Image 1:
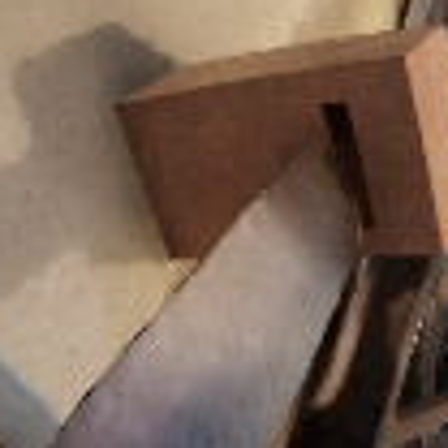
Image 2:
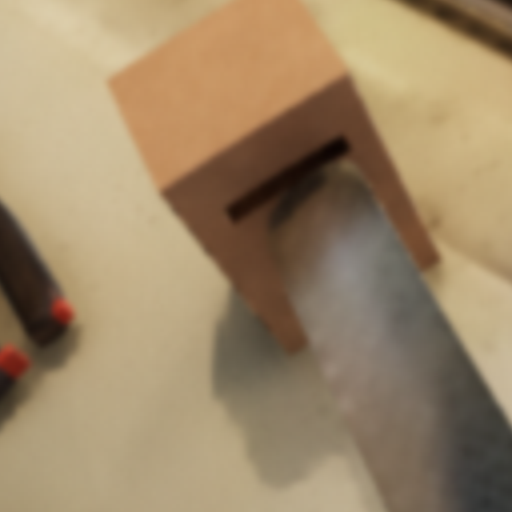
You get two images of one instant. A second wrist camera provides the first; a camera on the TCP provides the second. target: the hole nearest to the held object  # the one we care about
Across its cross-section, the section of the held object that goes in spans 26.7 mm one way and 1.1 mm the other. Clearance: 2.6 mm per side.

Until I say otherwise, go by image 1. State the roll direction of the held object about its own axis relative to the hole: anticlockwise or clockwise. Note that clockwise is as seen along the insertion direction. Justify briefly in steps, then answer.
Across its leading end, its midline runs from [329, 149] to [357, 205]
Matched to the hole, that would run from [336, 147] to [350, 207]
So it's rolled about 13° anticlockwise
Final answer: Anticlockwise

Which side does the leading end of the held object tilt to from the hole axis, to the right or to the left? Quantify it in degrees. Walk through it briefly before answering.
Leading end at [343, 177]
50 mm back along its center line: [295, 264]
If it were straight, that would be at [253, 275]
The difference has a component of 39.4 px to the right
At about 5.33 px/mm, that's 39.4 / 5.33 = 7.4 mm
Its tail end leans asin(7.4 / 50) = 9° that way, so its leading end points to the left
Final answer: Left, 9°

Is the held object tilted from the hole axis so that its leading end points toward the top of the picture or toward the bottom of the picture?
Down

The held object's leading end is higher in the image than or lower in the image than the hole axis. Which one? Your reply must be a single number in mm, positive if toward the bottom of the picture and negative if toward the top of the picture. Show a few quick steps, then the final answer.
Leading end at [343, 177], hole at [350, 167]
Gap along the axis ≈ 1.7 mm
Pushed straight in, it lands at [345, 175]
Its miss has a component of 8.5 px toward the bottom of the picture
Scale that way ≈ 3.79 px/mm
Offset = 8.5 / 3.79 = 2.2 mm
Final answer: 2.2

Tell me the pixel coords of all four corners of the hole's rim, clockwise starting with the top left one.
[321, 104], [347, 101], [377, 229], [352, 230]

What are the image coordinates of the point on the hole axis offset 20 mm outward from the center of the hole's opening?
[320, 200]

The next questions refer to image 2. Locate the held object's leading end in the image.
[298, 183]

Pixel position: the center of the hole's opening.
[286, 178]

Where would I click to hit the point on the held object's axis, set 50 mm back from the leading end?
[374, 323]

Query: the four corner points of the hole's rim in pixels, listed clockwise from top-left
[220, 209], [343, 132], [352, 149], [231, 224]

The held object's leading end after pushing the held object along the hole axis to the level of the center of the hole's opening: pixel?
[295, 178]

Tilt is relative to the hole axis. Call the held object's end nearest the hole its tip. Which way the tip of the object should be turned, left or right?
It should be turned to the left.
